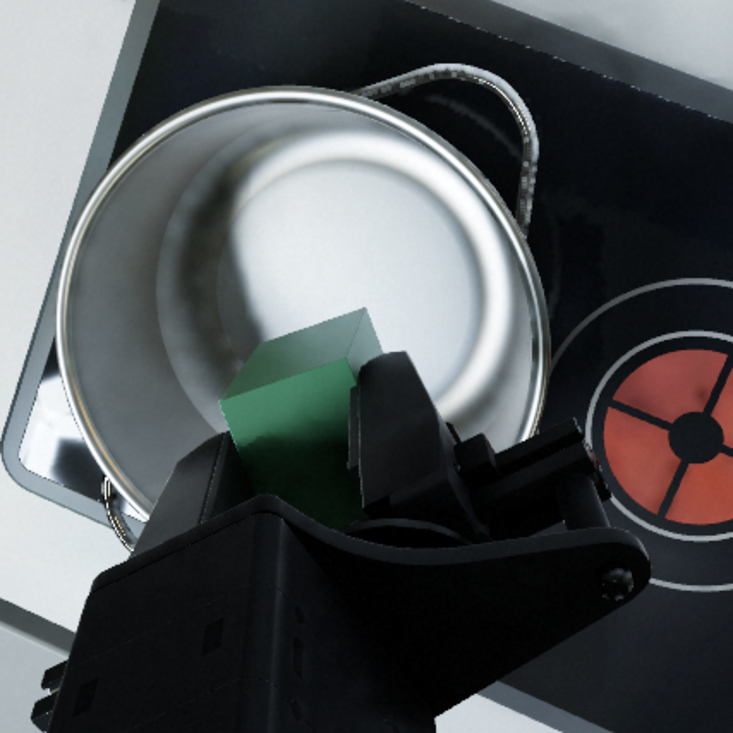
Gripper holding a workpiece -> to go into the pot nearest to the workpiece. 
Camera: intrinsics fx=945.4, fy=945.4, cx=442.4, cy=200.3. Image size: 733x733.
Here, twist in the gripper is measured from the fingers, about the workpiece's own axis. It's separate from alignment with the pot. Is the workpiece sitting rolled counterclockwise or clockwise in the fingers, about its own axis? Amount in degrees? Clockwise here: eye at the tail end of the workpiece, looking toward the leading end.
clockwise, 8 deg

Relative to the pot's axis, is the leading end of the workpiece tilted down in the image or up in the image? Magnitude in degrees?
up, 1 deg

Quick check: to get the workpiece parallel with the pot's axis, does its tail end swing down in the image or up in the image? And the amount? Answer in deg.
up, 1 deg

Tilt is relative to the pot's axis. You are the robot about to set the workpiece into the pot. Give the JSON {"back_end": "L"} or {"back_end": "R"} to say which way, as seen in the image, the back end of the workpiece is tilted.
{"back_end": "R"}

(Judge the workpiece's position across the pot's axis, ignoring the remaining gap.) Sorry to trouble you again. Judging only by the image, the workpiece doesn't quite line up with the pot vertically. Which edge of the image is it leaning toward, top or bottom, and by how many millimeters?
Bottom, 11 mm

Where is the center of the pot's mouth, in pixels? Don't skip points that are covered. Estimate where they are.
(291,343)

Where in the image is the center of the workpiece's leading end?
(342,402)

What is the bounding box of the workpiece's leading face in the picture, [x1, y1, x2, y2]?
[258, 306, 425, 496]

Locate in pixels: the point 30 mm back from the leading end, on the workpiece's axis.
(323,458)

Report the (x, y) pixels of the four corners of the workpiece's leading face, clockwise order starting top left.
(258,343), (366,306), (425,461), (320,496)

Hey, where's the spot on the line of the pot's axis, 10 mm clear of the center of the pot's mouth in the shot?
(278,356)

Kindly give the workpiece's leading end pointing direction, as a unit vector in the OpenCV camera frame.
[0.02, -0.15, 0.99]

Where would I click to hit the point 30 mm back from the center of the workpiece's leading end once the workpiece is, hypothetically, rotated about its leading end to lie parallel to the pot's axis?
(303,454)

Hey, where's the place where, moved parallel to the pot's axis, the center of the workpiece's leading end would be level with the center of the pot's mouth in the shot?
(351,391)
